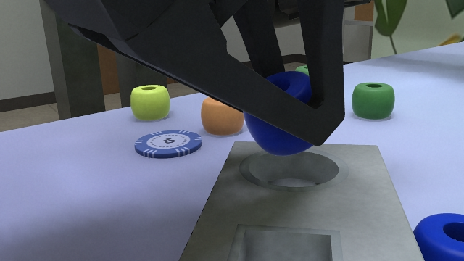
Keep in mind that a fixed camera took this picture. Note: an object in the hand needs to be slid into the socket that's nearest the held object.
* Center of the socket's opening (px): [293, 167]
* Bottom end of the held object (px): [294, 136]
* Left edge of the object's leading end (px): [263, 144]
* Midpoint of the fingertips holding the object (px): [302, 120]
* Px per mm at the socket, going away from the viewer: 1.1
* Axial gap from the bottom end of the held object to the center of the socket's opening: 12.4 mm
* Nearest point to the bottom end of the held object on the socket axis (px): [293, 136]
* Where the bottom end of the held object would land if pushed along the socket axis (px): [294, 167]

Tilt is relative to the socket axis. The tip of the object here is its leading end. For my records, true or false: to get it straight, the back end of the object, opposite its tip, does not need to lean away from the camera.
False

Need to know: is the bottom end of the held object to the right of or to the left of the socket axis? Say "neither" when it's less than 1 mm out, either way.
neither

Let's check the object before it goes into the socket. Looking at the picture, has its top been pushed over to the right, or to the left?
Left

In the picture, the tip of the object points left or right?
right
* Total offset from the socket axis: 0.3 mm
